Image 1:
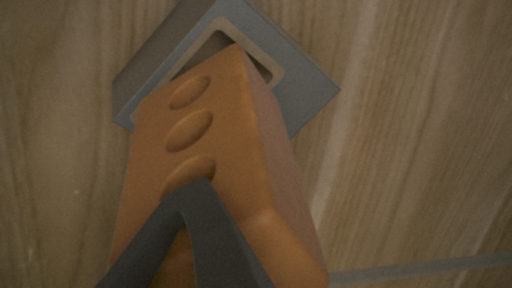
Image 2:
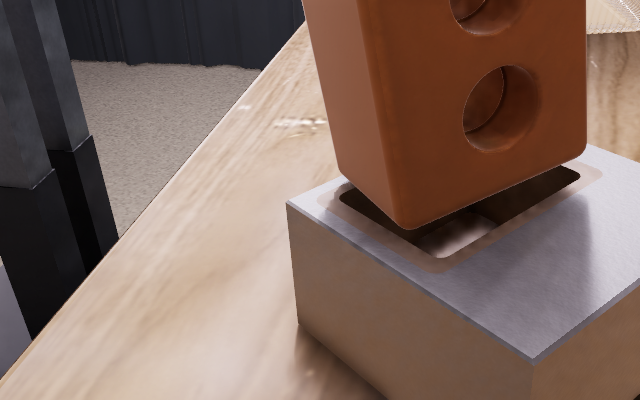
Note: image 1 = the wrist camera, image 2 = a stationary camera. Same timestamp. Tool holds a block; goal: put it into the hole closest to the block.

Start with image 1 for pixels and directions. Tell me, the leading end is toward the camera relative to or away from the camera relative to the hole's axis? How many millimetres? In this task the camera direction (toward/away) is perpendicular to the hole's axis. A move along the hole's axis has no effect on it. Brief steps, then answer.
Image 1: leading end at (209, 100), hole at (208, 95)
Image 2: leading end at (458, 167), hole at (460, 186)
Let g be the gap along the axis, d the offset away from image 1's camera, and s the offset to the right in image 1
s ≈ -0.4 mm
In image 1 it looks 2.2 mm out along the axis: 0.49 g + 0.87 d = 2.2
In image 2 it looks 5.0 mm out along the axis: 0.86 g - 0.49 d + 0.16 s = 5.0
Solving: g = 5.5 mm, d = -0.6 mm
Answer: 0.6 mm toward
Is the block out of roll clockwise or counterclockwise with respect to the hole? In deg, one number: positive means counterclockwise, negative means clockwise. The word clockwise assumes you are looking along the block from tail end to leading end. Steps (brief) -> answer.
Across its leading end, its midline runs from (163, 127) to (257, 71)
Matched to the hole, that would run from (173, 135) to (248, 61)
So it's rolled about 14° clockwise
Answer: -14
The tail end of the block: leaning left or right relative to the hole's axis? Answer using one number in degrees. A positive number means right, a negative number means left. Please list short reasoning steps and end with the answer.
Leading end at (209, 100)
50 mm back along its center line: (212, 164)
If it were straight, that would be at (230, 161)
The difference has a component of 17.9 px left
At about 2.62 px/mm, that's 17.9 / 2.62 = 6.8 mm
Its tail end leans asin(6.8 / 50) = 8° that way, so its leading end points right
Answer: -8
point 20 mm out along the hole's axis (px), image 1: (215, 116)
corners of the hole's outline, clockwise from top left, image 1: (217, 27), (275, 76), (200, 153), (139, 115)
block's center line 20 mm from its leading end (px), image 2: (451, 98)
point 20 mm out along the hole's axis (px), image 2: (463, 118)
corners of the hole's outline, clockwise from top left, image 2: (334, 197), (475, 130), (585, 175), (440, 261)
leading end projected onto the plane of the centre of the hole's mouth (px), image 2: (458, 185)
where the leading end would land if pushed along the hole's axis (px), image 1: (207, 94)
